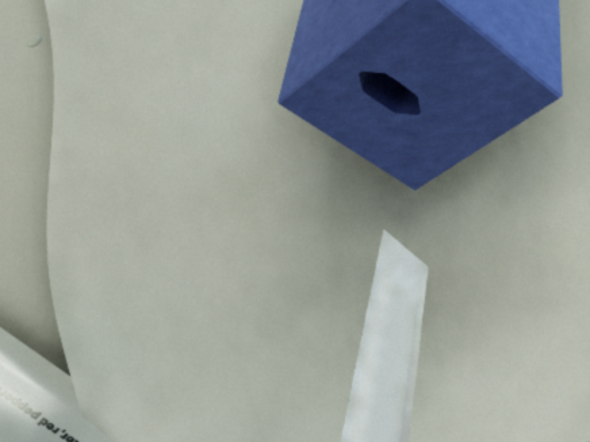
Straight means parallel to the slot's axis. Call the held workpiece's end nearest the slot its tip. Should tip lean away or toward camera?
toward
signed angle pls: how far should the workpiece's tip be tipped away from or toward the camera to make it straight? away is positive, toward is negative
-21°
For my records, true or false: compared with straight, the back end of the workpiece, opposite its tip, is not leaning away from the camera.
True
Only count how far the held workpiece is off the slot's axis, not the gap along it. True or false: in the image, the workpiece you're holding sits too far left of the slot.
False
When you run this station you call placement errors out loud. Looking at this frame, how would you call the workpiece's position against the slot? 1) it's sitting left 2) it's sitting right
2
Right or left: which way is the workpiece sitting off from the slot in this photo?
right
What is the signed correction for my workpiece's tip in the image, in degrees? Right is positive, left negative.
-2°
